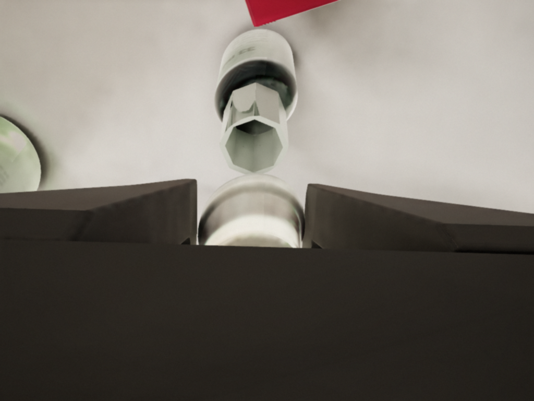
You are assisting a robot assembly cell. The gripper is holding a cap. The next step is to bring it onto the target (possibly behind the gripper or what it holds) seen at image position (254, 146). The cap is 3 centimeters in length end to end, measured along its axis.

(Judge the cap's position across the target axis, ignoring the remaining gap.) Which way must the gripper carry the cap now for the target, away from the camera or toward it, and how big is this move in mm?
Toward the camera, 2.7 mm.
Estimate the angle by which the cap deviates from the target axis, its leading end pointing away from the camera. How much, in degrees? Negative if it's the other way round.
11
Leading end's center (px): (251, 219)
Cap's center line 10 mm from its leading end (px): (251, 236)
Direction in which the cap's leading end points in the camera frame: [-0.01, -0.32, 0.95]
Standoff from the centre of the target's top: 30.8 mm
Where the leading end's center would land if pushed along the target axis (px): (253, 156)
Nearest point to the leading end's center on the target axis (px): (252, 208)
